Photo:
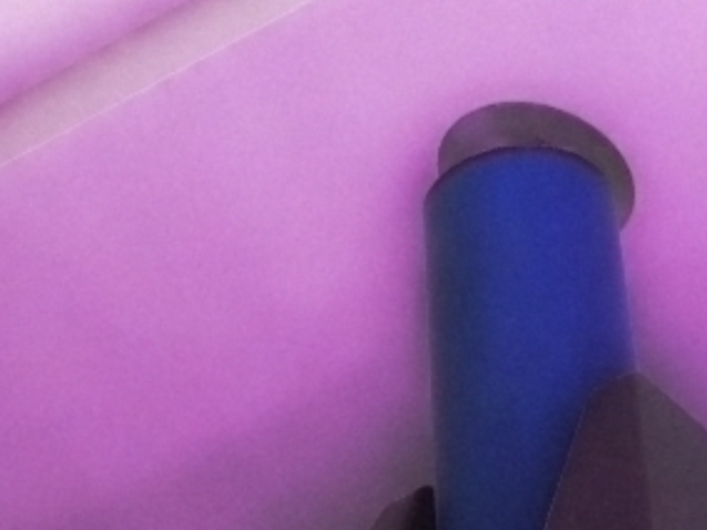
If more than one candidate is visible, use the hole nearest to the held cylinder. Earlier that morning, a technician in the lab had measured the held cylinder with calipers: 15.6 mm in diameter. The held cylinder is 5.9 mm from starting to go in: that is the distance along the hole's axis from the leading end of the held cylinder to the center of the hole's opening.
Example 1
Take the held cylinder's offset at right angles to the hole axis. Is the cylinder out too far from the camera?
No
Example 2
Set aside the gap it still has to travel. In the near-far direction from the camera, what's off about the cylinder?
It's too near the camera.
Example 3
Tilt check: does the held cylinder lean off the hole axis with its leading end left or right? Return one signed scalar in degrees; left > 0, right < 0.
19
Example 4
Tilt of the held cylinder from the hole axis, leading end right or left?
Left
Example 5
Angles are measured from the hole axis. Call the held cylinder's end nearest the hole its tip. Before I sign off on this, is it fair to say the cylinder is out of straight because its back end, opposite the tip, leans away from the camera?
Yes
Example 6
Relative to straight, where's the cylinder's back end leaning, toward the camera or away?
It's leaning away from the camera.
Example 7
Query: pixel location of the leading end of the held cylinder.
[518, 204]
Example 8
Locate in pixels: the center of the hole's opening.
[534, 181]
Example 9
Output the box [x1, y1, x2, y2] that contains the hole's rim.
[437, 103, 633, 256]
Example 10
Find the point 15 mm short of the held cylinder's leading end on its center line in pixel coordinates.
[532, 361]
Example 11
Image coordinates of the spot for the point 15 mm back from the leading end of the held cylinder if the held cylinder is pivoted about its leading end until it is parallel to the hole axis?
[470, 343]
